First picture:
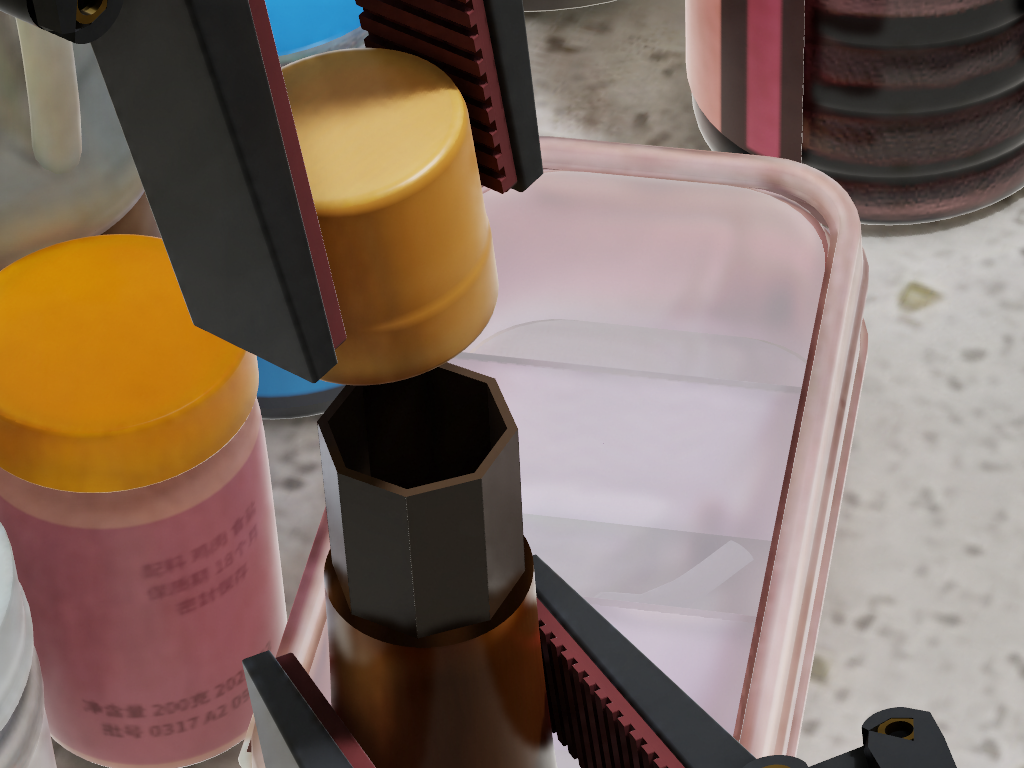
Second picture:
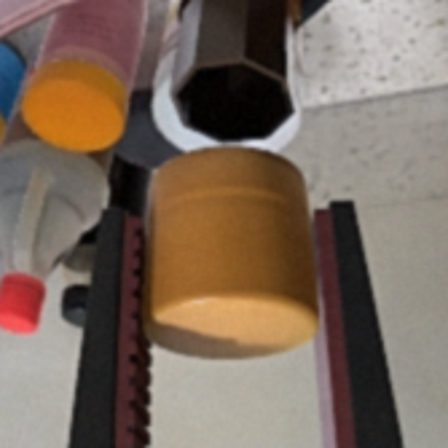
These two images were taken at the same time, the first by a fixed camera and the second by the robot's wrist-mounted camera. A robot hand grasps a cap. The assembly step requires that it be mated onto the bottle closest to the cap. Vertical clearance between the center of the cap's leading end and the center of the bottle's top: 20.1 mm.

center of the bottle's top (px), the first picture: [416, 424]
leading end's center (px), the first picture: [381, 303]
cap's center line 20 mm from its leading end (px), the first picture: [355, 194]
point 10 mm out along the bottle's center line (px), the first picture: [412, 372]
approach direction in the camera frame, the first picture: [0.04, 0.73, 0.68]
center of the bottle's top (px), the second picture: [232, 104]
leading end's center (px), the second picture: [227, 190]
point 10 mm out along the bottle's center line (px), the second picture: [229, 138]
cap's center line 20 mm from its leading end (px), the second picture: [229, 276]
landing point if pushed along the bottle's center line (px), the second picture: [232, 118]
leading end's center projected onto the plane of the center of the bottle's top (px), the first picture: [390, 409]
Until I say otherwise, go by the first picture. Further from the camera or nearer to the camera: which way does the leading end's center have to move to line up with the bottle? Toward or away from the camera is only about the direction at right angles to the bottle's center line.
nearer
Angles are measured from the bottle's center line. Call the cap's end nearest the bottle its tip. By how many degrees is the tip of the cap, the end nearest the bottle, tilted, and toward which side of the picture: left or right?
6° to the right
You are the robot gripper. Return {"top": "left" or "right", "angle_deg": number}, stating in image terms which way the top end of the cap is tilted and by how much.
{"top": "left", "angle_deg": 6}
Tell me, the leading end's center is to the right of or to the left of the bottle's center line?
left
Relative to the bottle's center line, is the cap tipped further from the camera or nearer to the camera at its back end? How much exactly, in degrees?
0°
